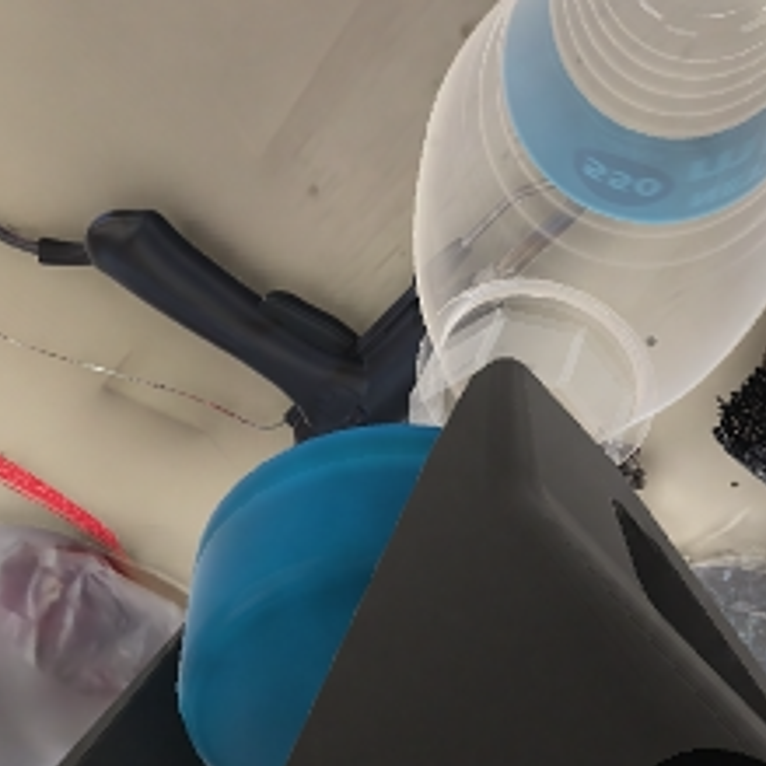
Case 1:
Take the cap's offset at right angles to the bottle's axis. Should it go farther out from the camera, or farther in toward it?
Farther out from the camera, 16.7 mm.

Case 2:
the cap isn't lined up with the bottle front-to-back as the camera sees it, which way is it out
forward, toward the camera

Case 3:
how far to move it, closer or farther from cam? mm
farther, 16.7 mm

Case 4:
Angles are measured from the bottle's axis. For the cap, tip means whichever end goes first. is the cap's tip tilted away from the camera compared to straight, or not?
yes

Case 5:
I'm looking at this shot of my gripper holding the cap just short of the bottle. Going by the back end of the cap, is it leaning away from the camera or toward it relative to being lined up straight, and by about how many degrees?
Toward the camera, 10.5°

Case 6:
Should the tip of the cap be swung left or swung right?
It should be swung right.

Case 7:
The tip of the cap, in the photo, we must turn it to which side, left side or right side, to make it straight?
right
